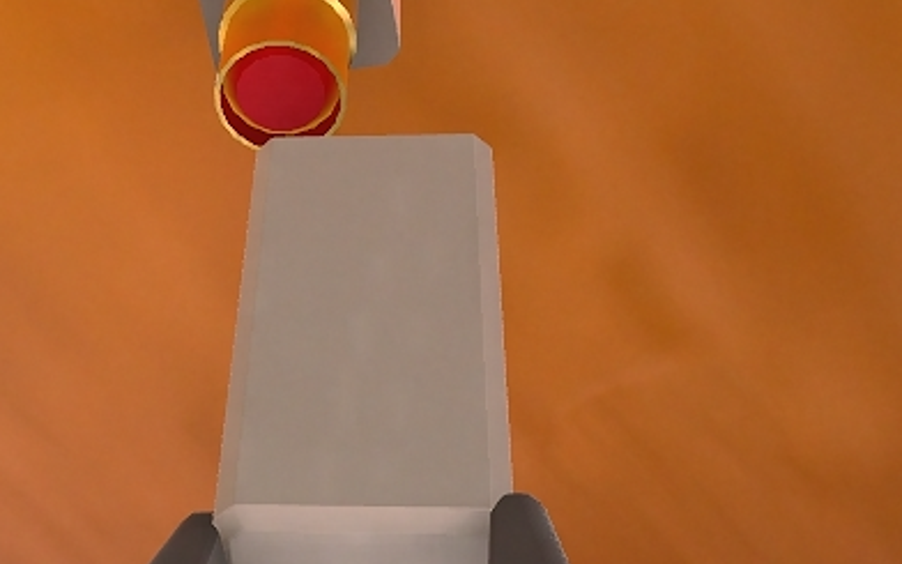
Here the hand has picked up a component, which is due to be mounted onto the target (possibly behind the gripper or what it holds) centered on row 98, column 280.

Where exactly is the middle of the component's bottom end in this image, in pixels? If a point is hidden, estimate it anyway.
[376, 225]
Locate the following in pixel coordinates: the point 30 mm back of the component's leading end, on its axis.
[370, 470]
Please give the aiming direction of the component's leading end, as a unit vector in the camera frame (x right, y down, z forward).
[0.10, -0.61, 0.79]
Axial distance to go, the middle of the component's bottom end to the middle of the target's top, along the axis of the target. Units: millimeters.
12.7 mm
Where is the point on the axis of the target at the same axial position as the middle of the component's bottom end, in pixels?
[271, 167]
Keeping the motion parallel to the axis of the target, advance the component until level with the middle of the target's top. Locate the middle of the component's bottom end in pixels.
[378, 153]
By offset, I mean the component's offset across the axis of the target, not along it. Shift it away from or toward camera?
Toward
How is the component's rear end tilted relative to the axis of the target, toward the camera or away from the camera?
away
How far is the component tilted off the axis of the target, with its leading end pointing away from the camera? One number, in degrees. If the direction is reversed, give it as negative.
-6
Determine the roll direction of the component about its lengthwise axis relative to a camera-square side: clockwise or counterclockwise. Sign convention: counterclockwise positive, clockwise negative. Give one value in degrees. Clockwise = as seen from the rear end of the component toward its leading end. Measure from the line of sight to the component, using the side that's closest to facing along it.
3
